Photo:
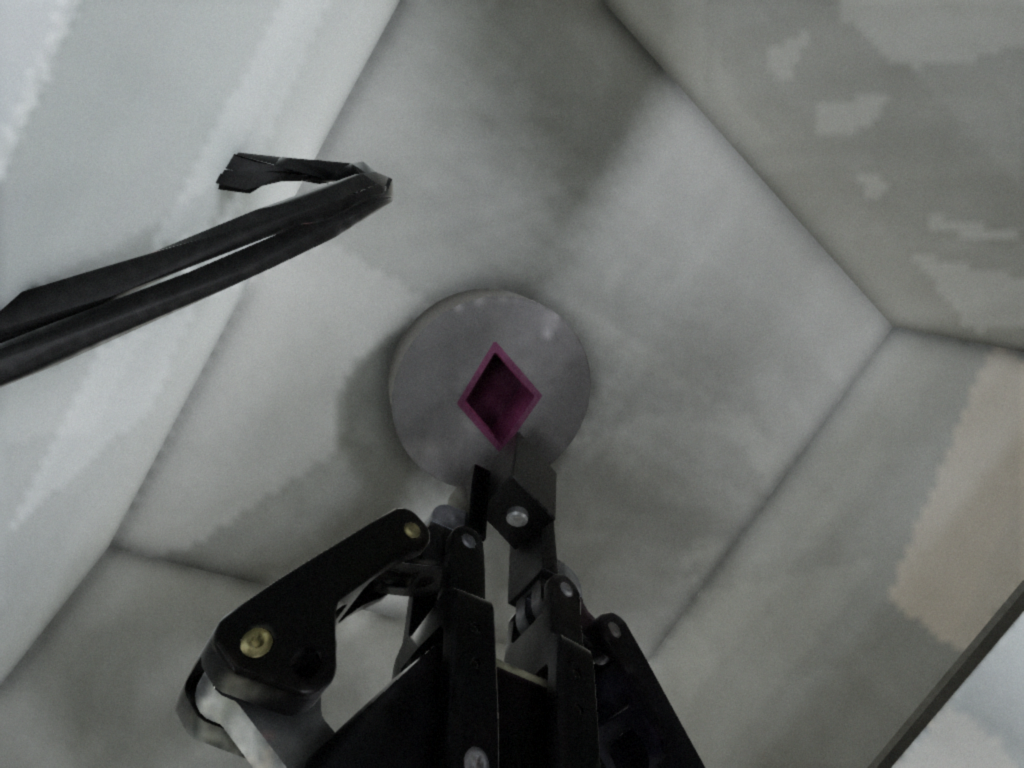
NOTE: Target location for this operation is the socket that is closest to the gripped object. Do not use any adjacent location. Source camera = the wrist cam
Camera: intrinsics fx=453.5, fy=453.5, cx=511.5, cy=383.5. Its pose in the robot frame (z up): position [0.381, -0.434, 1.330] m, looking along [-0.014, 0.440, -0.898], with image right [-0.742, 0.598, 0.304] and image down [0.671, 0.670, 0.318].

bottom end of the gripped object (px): (519, 468)
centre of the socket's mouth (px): (498, 399)
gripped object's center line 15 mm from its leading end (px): (516, 495)
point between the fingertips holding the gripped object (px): (500, 500)
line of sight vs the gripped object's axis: 43°
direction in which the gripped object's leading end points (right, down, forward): [0.10, -0.53, 0.84]
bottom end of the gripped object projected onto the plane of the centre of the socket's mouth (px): (508, 452)
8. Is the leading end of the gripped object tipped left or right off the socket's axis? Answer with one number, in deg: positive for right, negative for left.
23
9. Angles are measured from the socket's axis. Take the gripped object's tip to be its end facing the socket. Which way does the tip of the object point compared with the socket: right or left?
Right
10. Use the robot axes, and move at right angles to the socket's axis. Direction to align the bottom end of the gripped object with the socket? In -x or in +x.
-x
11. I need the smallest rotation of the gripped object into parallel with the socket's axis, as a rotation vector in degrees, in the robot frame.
[-4, -26, 0]
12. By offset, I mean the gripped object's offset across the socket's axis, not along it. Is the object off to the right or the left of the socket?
It's off to the right.
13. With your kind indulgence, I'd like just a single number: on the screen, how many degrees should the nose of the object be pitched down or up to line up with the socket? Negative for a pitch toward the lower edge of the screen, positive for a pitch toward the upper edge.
-13°
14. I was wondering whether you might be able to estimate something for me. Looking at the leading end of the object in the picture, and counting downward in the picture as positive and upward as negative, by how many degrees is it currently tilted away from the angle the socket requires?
-13°
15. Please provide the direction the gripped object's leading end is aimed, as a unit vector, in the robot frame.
[-0.44, 0.07, -0.89]
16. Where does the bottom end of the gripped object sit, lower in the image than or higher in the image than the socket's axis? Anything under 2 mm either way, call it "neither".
lower
